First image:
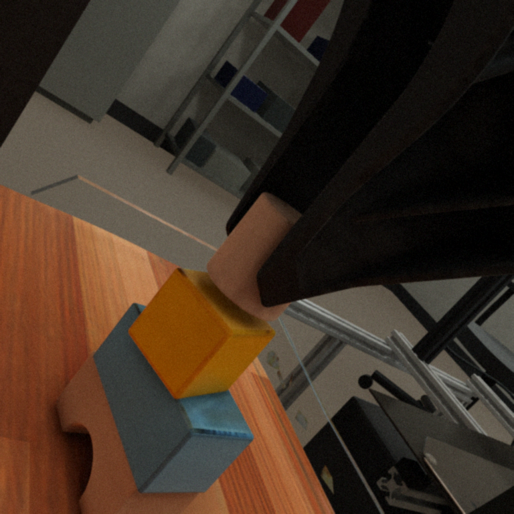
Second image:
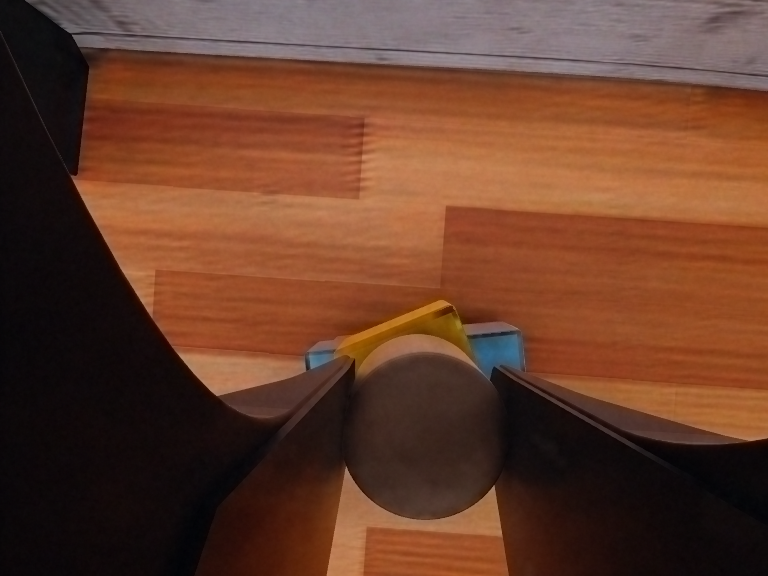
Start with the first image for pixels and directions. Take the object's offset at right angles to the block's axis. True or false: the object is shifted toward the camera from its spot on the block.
False

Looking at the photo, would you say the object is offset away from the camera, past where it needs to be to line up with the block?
Yes

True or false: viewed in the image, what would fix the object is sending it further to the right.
False

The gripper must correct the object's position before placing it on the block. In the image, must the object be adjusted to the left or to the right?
To the left

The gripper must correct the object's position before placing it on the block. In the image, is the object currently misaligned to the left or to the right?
To the right
